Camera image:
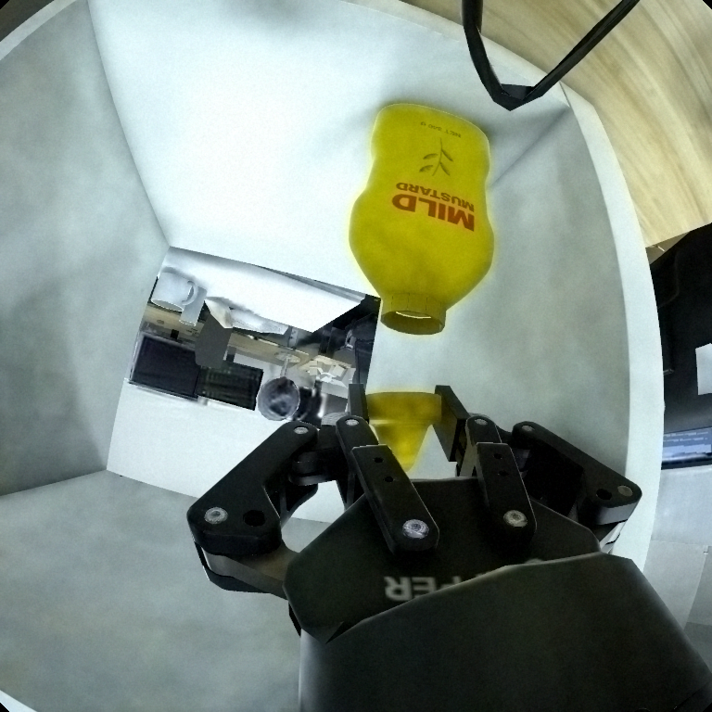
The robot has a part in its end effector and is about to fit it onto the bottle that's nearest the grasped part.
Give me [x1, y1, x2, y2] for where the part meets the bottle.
[300, 270, 570, 540]
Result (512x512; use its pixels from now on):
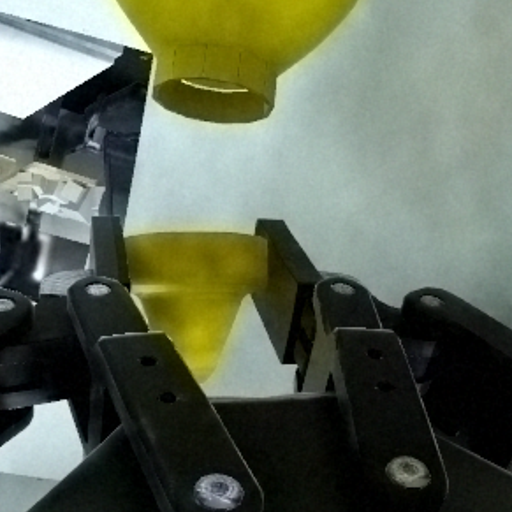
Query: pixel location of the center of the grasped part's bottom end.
(191, 242)
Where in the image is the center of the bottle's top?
(211, 102)
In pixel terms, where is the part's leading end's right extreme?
(266, 241)
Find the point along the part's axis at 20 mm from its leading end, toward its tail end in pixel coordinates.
(190, 322)
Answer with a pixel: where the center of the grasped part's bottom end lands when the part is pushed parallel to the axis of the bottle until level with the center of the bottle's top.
(210, 106)
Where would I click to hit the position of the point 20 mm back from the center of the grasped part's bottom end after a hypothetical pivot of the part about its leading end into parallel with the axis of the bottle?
(178, 321)
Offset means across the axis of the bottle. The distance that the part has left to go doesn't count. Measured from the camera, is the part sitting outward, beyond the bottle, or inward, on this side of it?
Outward
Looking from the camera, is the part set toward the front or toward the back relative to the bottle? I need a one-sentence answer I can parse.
It is set toward the back.
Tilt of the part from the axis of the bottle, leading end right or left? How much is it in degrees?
9° left
